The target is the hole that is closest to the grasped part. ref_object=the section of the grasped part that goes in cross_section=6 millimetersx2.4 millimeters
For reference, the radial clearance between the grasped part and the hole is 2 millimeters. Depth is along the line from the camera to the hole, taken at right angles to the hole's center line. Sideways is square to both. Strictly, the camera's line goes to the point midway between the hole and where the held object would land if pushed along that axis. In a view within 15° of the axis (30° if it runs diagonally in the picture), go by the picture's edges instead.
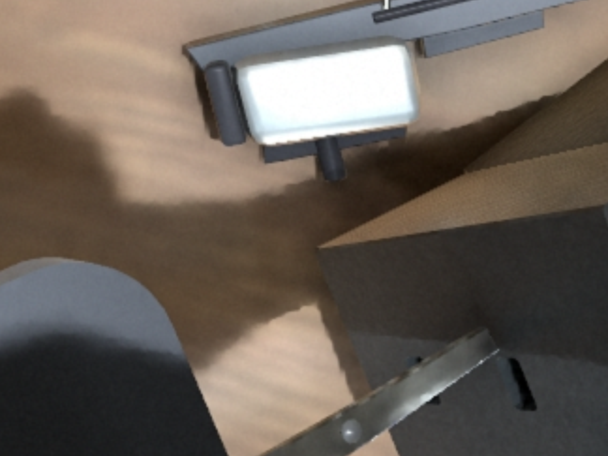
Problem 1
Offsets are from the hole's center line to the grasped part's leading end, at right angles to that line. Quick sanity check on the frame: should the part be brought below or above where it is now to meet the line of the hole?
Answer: Below
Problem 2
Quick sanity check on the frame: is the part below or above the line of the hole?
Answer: Above
